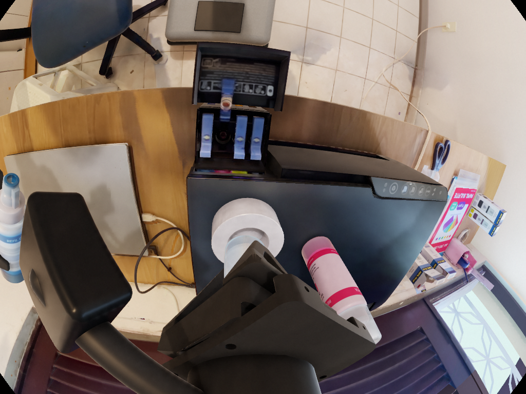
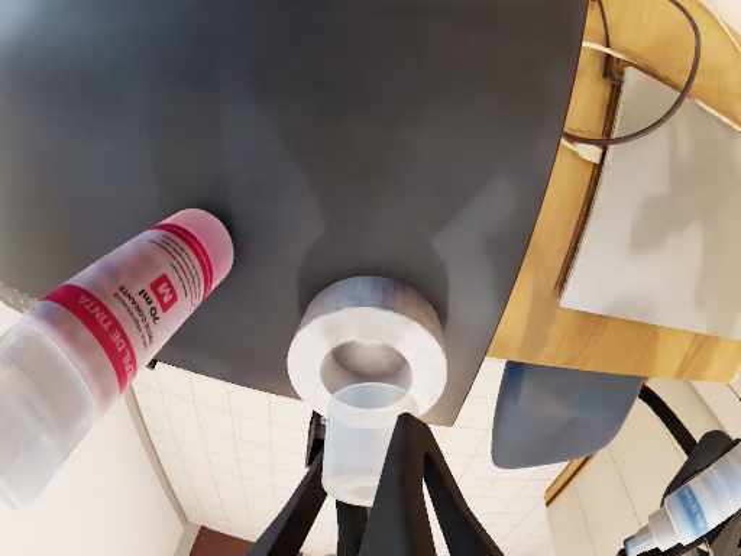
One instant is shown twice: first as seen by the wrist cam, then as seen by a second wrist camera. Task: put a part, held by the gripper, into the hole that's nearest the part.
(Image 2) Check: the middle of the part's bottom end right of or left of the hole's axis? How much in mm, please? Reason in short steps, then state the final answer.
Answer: Leading end at [373, 409], hole at [366, 377]
Gap along the axis ≈ 14.6 mm
Pushed straight in, it lands at [375, 384]
Its miss has a component of 10.6 px right
Scale that way ≈ 2.41 px/mm
Offset = 10.6 / 2.41 = 4.4 mm
=> right, 4.4 mm

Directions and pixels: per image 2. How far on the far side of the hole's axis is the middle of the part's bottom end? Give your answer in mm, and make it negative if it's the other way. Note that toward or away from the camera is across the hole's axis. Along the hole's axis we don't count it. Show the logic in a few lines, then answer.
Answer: Image 2: leading end at [373, 409], hole at [366, 377]
Image 1: leading end at [245, 252], hole at [248, 244]
Let g be the gap along the axis, d the offset away from image 2's camera, and s the offset to the right in image 2
s ≈ 4.4 mm
In image 2 it looks 12.3 mm out along the axis: 0.66 g + 0.75 d - 0.02 s = 12.3
In image 1 it looks 6.7 mm out along the axis: 0.67 g - 0.74 d - 0.09 s = 6.7
Solving: g = 14.6 mm, d = 3.6 mm
=> 3.6

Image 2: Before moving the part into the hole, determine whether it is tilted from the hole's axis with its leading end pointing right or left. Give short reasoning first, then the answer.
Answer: Leading end at [373, 409]
30 mm back along its center line: [371, 479]
If it were straight, that would be at [366, 472]
The difference has a component of 5.9 px right
At about 2.99 px/mm, that's 5.9 / 2.99 = 2.0 mm
Its tail end leans asin(2.0 / 30) = 4° that way, so its leading end points left
=> left

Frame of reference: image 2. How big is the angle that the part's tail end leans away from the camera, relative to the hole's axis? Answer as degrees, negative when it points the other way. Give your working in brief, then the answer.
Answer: If it were straight, the part would be seen about 46° from end-on
It's seen about 56° from end-on
Its tail end leans 56 - 46 = 10° farther from the camera, so its leading end points closer to the camera
=> 10
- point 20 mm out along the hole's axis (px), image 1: [251, 260]
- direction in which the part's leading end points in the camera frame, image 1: [-0.11, -0.34, 0.94]
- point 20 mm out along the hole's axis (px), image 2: [361, 412]
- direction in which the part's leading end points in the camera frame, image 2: [0.03, -0.58, 0.81]
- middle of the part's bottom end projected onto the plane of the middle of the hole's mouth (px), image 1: [243, 241]

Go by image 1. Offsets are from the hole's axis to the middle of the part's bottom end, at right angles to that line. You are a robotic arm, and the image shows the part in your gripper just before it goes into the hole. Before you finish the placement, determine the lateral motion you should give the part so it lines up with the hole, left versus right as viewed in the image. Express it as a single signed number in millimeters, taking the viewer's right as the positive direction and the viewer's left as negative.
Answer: +4.0 mm

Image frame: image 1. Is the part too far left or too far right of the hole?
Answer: left
